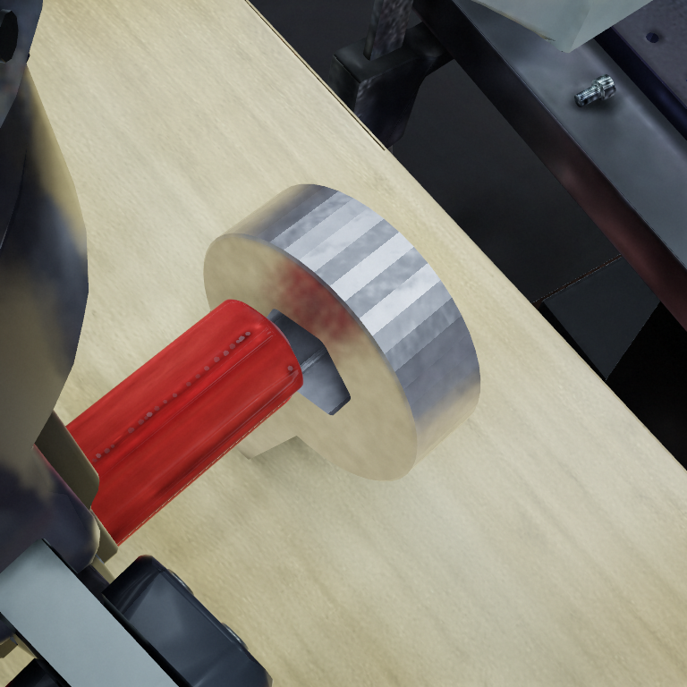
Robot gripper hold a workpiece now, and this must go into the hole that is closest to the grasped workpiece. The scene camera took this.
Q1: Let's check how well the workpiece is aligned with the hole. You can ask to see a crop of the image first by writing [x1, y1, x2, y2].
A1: [60, 150, 420, 510]
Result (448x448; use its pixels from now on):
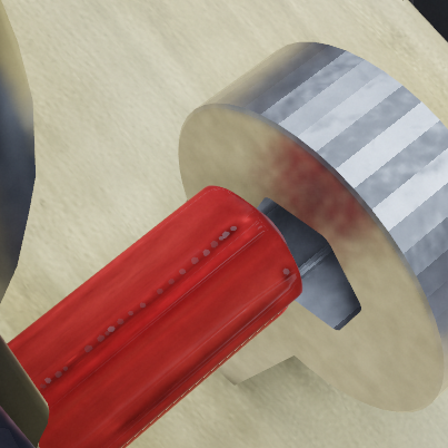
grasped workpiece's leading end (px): (267, 231)
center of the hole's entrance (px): (302, 265)
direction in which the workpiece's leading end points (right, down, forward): [0.70, -0.59, 0.41]
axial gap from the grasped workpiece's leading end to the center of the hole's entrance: 2.9 mm
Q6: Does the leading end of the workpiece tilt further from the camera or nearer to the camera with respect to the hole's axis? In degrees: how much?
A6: 2 degrees nearer
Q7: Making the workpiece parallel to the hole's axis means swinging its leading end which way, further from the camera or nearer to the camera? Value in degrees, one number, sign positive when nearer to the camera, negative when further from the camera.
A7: -2
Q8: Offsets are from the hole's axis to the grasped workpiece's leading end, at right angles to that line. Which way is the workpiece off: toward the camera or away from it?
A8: Toward the camera, 4.0 mm.
